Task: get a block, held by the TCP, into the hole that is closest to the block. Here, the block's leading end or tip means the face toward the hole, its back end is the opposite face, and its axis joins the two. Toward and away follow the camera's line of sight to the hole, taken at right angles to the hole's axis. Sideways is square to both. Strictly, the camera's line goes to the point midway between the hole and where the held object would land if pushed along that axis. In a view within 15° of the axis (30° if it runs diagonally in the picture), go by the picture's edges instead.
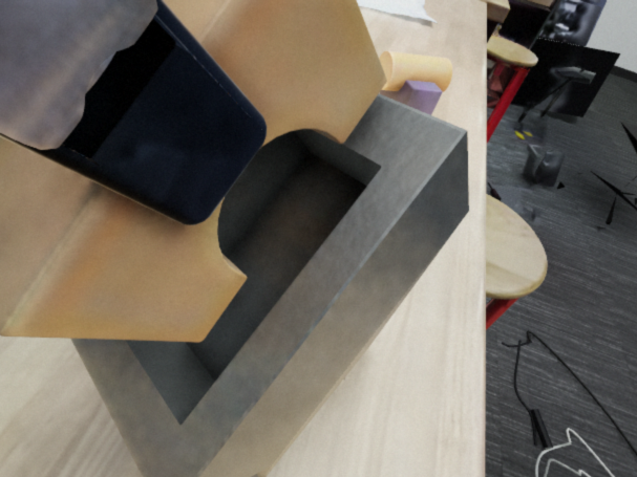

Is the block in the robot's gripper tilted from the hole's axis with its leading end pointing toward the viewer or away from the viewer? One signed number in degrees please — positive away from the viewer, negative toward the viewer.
-1
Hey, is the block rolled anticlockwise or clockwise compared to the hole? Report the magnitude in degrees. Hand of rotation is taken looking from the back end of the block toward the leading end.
Anticlockwise, 1°
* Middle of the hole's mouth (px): [233, 251]
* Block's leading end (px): [247, 180]
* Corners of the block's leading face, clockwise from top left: [284, 44], [389, 80], [202, 344], [134, 260]
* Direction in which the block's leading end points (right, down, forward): [0.42, 0.26, 0.87]
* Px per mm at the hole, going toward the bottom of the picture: 3.8
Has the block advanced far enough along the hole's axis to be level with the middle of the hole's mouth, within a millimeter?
No
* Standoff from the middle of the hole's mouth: 4.5 mm
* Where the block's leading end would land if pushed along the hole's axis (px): [256, 188]
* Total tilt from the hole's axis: 3°
